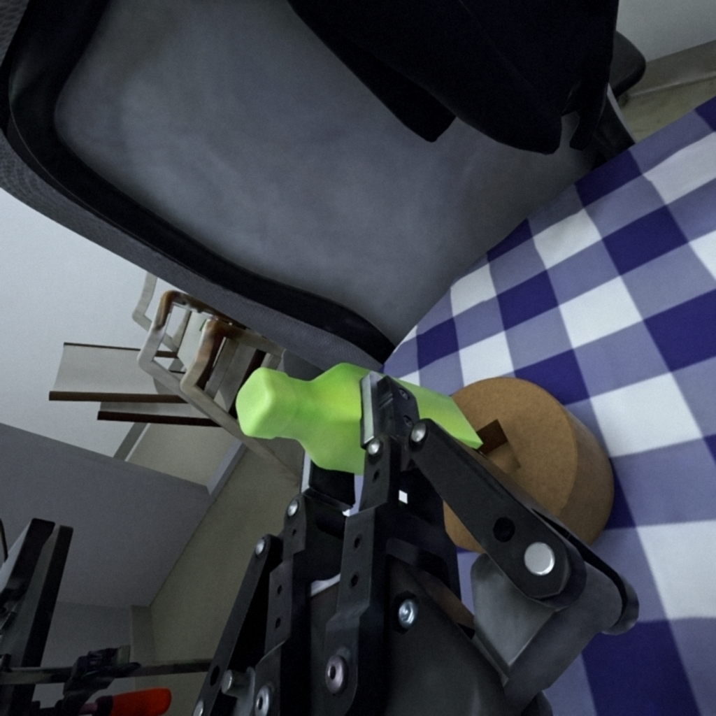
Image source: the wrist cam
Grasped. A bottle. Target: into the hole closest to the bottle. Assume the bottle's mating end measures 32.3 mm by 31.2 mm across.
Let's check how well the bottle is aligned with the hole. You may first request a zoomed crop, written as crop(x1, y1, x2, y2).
crop(260, 220, 610, 570)
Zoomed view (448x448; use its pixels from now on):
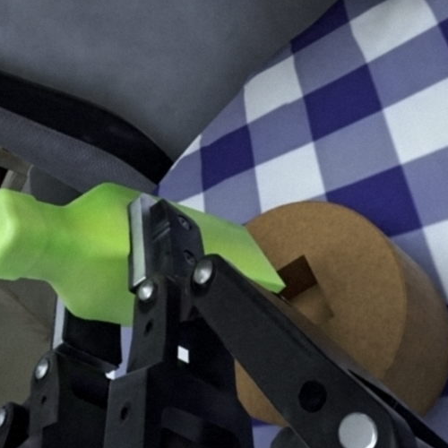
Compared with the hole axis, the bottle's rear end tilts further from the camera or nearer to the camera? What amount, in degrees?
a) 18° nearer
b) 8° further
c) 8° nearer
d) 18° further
c
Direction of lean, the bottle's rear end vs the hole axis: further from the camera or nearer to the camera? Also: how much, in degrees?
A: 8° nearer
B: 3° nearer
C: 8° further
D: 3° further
A
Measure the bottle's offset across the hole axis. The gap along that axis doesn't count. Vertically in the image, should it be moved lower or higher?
Higher
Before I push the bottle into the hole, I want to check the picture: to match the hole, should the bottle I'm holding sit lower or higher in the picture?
higher
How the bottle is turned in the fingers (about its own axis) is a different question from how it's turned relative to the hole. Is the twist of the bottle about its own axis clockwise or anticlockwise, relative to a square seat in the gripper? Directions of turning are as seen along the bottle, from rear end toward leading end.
Anticlockwise
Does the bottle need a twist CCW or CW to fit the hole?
It needs a 6° twist CW.
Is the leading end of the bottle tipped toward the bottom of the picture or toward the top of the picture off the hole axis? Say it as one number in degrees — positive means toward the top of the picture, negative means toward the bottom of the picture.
+11
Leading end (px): [240, 280]
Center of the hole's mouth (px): [286, 302]
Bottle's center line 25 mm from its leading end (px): [203, 273]
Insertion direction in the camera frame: [0.70, 0.45, 0.56]
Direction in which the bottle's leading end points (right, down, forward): [0.70, 0.24, 0.67]
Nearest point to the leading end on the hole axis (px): [240, 275]
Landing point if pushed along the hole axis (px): [286, 307]
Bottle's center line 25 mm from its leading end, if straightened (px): [202, 258]
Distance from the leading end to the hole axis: 2 mm
